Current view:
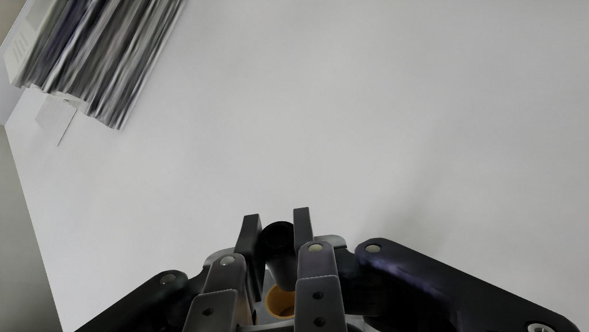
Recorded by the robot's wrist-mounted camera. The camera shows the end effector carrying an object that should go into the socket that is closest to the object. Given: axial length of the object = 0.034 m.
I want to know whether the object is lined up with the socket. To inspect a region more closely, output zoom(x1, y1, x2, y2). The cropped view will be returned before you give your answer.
zoom(220, 162, 390, 332)
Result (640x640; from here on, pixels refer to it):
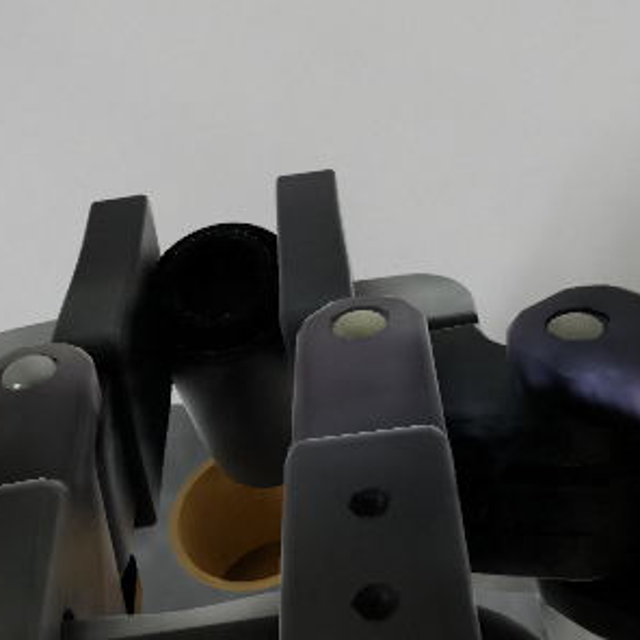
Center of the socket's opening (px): (254, 510)
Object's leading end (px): (268, 431)
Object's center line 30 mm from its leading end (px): (224, 294)
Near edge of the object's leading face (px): (284, 486)
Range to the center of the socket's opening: 19.1 cm
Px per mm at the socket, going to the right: 7.3
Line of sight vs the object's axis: 33°
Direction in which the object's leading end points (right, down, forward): [0.17, 0.75, 0.64]
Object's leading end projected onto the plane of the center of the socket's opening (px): (287, 503)
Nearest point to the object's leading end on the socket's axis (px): (234, 439)
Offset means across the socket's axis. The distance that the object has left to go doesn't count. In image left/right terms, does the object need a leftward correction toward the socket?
Yes
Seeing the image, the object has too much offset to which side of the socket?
The right
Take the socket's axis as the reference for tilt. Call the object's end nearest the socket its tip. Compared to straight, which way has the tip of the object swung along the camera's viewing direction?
Away from the camera
